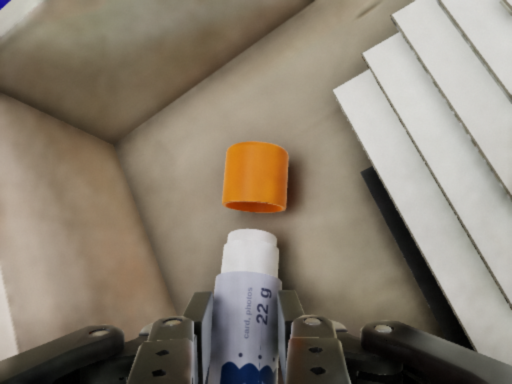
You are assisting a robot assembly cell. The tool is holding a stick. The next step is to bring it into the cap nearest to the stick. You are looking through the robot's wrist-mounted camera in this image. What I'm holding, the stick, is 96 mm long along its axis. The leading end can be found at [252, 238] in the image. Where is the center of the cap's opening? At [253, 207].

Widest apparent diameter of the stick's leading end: 49 px
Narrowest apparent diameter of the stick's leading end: 17 px
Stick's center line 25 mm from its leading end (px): [247, 297]
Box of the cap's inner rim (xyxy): [225, 201, 282, 212]
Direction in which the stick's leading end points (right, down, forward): [0.07, -0.89, 0.45]
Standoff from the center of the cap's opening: 12.4 mm
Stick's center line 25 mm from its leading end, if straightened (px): [248, 299]
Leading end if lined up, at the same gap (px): [251, 236]
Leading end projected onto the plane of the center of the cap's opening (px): [254, 209]
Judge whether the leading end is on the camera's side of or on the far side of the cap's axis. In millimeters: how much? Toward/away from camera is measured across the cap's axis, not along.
Unclear from this view: somewhere between 1.0 mm to the camera's side and 10.0 mm to the far side. I'd look again from closer, or from another side.
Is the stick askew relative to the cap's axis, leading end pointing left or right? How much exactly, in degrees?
1° right
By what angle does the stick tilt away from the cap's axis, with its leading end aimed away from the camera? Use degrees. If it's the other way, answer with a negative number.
15
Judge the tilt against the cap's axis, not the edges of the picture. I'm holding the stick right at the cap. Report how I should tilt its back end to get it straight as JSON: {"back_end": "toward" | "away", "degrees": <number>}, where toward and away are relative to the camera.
{"back_end": "away", "degrees": 15}
